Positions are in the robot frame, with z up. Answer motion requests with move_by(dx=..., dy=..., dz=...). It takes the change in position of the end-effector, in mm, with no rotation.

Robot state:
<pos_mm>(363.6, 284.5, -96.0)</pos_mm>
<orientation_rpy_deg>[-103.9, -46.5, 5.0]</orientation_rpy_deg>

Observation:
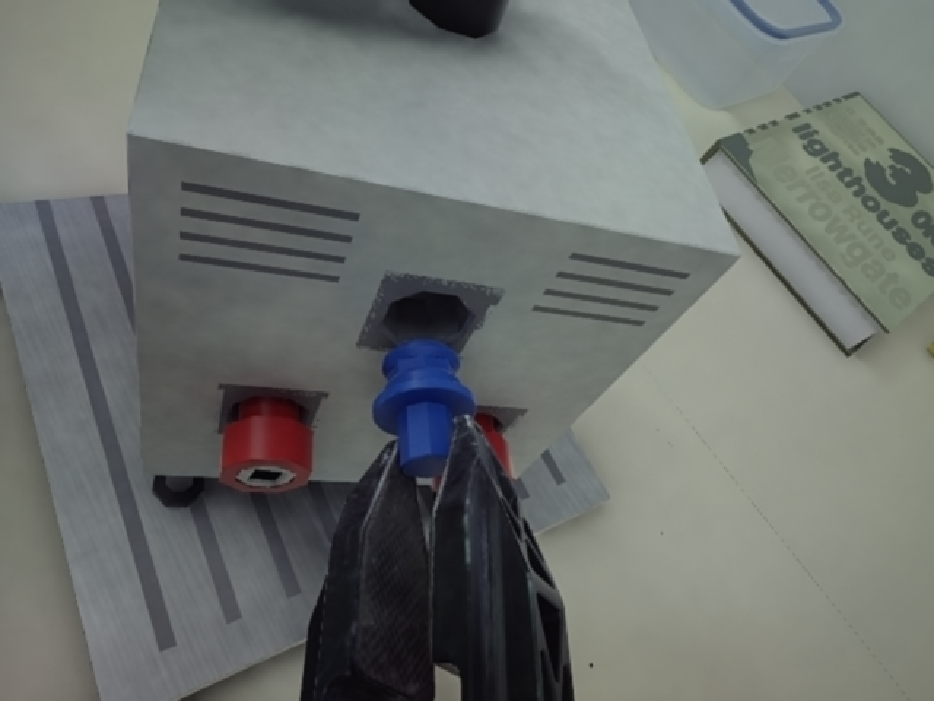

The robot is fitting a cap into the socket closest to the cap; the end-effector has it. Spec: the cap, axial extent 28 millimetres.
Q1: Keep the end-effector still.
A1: move_by(dx=0.0, dy=0.0, dz=0.0)
